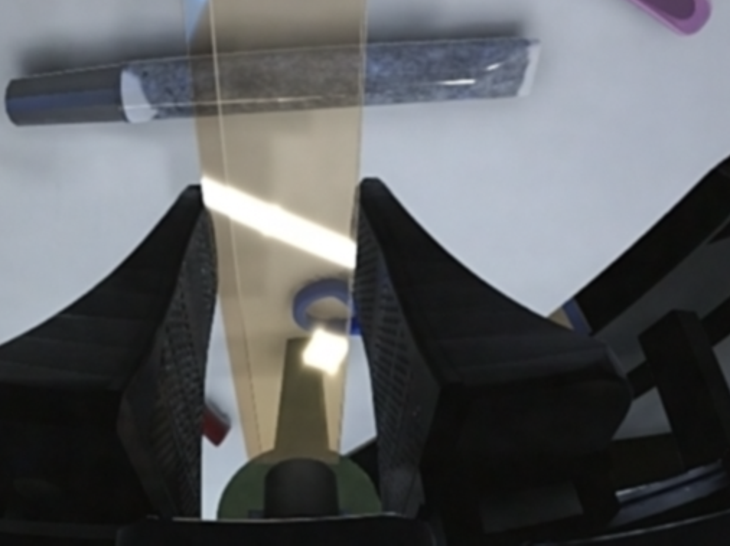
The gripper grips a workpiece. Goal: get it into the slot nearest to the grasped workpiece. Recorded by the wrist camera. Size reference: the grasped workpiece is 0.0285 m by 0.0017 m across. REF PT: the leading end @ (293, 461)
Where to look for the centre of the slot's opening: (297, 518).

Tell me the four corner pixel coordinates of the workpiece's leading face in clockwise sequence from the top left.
(248, 458), (338, 458), (338, 463), (248, 463)
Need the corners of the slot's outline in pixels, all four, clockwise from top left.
(252, 510), (343, 510), (344, 525), (251, 525)
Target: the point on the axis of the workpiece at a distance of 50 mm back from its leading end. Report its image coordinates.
(289, 375)
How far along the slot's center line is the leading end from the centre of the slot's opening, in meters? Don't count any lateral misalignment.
Hard to tell from nearly end-on: about 0.0240 to 0.0470 m. A look from the side would settle it.
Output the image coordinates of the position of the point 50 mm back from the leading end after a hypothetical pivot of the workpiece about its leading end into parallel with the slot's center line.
(266, 409)
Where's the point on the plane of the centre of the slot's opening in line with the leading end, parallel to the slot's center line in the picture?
(304, 482)
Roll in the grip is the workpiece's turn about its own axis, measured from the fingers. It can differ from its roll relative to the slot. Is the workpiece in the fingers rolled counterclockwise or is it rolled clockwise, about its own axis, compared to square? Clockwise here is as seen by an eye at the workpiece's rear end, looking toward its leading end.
Clockwise
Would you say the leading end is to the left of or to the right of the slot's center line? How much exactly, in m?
Right, 0.0024 m
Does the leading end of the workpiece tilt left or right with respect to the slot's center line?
Left
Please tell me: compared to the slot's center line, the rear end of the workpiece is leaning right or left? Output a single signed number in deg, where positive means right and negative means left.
6
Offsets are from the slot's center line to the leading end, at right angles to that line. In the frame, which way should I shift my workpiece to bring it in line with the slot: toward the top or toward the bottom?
bottom
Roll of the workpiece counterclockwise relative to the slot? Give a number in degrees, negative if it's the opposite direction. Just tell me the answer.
1
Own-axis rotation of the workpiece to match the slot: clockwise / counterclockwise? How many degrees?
Clockwise, 1°
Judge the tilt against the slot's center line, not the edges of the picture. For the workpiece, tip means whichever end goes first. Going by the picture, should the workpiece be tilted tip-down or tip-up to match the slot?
tip-up
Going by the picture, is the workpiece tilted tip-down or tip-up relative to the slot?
tip-down
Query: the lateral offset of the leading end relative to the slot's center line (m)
0.0145 m
